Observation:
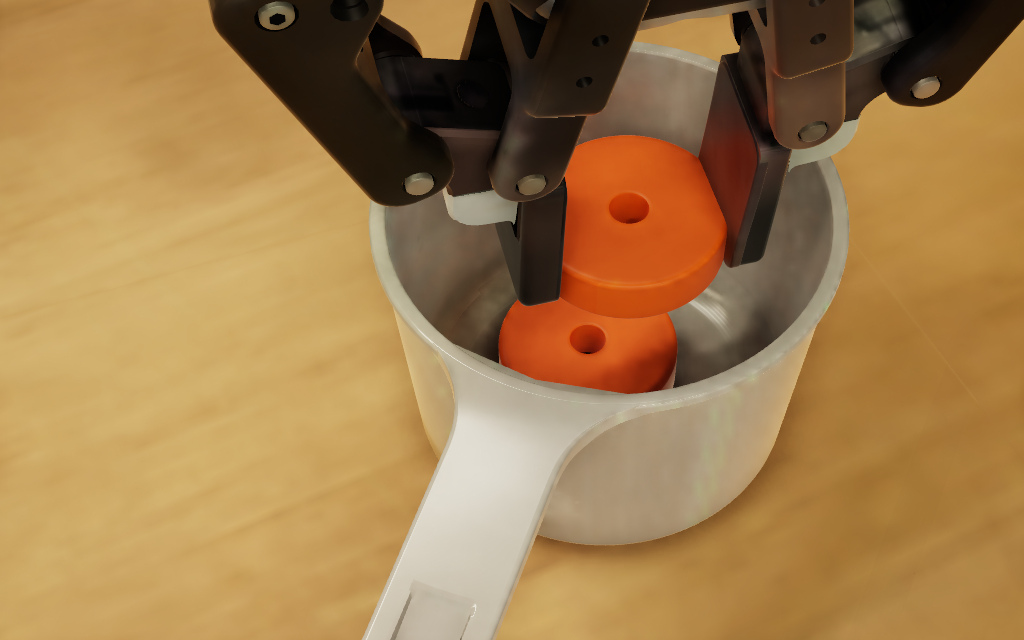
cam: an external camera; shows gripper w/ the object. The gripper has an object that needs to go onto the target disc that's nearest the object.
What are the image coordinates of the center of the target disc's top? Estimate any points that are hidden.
(588, 341)
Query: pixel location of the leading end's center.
(626, 241)
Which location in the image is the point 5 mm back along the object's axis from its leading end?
(627, 225)
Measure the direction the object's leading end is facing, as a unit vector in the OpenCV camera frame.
[0.01, 0.59, 0.81]
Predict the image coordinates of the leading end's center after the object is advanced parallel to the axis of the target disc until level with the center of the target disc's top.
(621, 344)
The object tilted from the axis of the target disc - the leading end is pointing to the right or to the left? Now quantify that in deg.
1 degree left
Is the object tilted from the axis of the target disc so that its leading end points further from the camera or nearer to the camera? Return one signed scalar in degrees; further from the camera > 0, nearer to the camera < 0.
0
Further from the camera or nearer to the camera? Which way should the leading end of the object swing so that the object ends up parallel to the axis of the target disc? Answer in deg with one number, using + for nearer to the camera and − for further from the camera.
0
